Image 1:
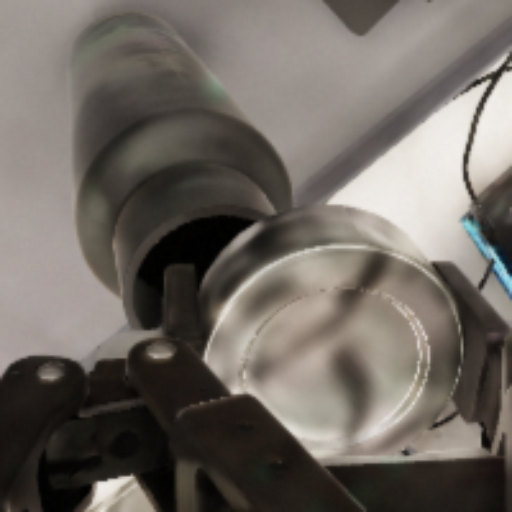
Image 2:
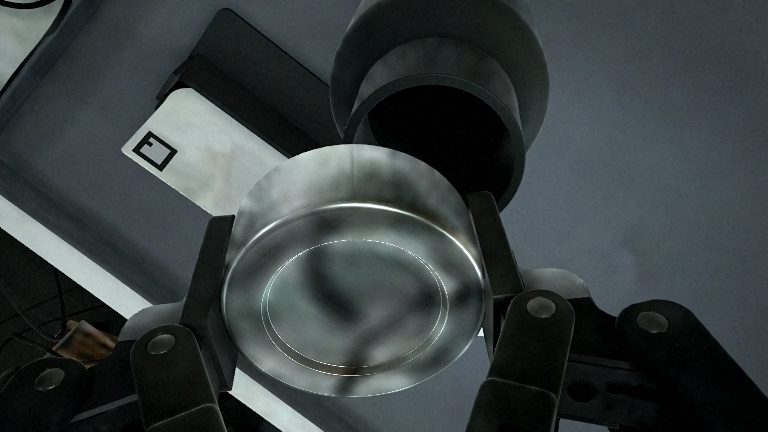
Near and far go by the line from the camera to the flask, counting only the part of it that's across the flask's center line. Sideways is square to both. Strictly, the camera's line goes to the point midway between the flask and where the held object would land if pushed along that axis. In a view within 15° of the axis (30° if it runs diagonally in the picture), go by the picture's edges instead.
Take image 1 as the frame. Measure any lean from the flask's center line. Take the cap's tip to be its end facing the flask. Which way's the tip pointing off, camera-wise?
Away from the camera.
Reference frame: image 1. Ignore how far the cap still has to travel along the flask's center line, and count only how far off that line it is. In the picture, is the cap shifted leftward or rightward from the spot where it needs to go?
It's shifted rightward.
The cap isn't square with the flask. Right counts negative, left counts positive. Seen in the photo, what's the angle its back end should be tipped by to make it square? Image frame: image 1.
-6.0°
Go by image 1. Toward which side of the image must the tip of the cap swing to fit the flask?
Left
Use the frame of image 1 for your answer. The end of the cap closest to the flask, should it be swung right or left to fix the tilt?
It should be swung left.
